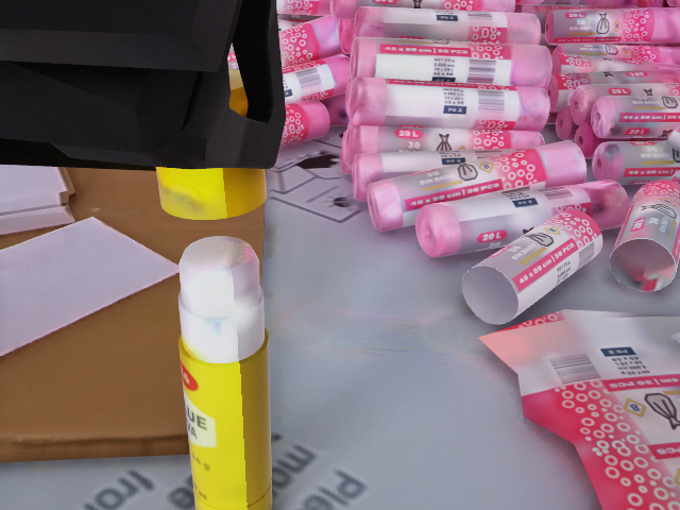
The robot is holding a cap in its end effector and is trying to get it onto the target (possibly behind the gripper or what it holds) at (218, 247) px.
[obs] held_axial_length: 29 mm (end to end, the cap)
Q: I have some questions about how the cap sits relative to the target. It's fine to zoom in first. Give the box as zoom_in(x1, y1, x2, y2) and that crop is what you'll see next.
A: zoom_in(110, 110, 270, 270)
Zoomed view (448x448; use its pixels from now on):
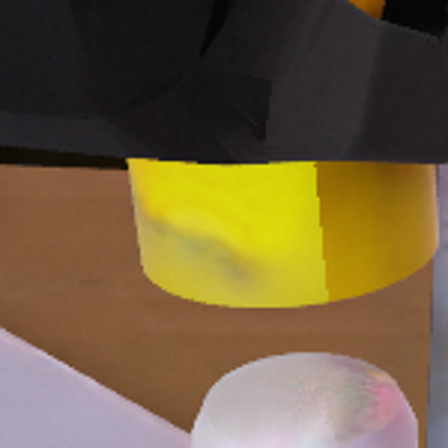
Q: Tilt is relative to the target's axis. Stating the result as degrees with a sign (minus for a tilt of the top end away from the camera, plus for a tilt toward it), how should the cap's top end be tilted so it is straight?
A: +4°
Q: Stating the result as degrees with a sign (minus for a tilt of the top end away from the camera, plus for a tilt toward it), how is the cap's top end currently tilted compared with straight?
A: -4°
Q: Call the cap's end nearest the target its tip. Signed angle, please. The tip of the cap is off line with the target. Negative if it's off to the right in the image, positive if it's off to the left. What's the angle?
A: -2°
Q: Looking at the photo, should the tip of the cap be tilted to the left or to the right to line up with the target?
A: To the left.
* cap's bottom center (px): [292, 247]
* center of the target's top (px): [302, 385]
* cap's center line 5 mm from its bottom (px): [286, 193]
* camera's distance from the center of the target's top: 18.6 cm
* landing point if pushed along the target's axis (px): [300, 386]
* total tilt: 4°
